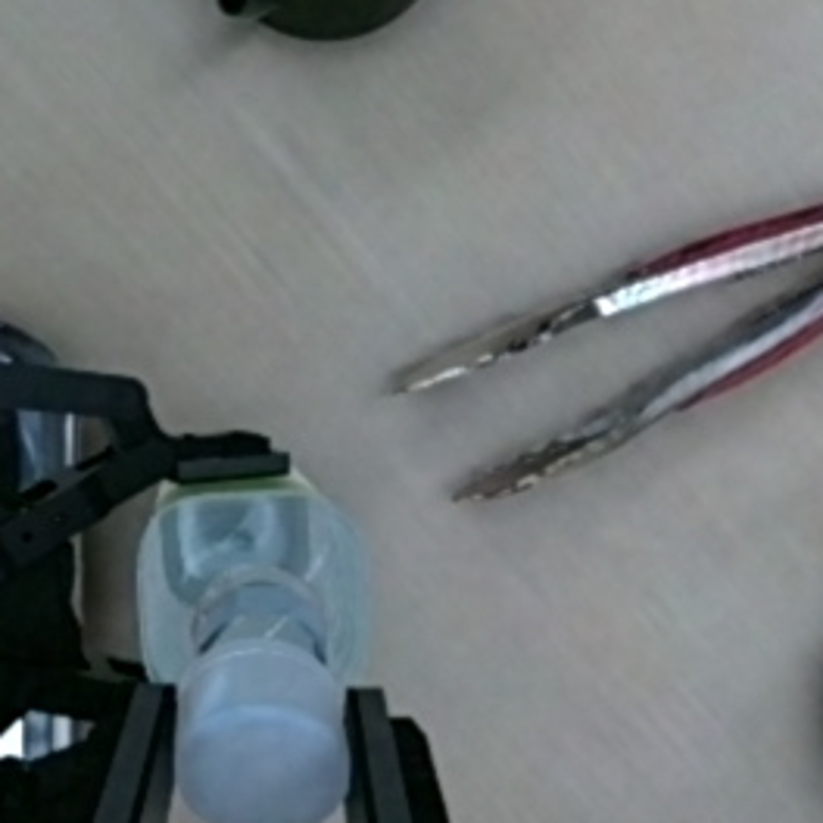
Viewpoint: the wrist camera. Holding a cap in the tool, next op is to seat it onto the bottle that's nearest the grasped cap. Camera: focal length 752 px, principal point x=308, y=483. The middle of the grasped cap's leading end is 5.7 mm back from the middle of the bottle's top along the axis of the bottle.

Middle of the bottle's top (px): x=263, y=668
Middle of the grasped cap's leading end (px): x=258, y=702
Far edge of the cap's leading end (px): x=256, y=762
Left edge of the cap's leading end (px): x=177, y=700
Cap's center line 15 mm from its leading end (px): x=254, y=759
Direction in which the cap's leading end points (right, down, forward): [-0.02, -0.43, 0.90]
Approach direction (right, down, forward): [-0.05, -0.14, 0.99]
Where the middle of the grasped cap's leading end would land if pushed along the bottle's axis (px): x=258, y=690
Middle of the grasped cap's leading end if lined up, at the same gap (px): x=263, y=679
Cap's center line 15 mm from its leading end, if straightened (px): x=256, y=738

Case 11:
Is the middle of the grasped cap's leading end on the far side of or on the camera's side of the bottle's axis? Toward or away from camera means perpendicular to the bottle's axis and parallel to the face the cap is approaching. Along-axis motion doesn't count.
Far side

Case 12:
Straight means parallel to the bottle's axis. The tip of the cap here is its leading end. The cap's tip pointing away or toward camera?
toward

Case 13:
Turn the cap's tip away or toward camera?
away
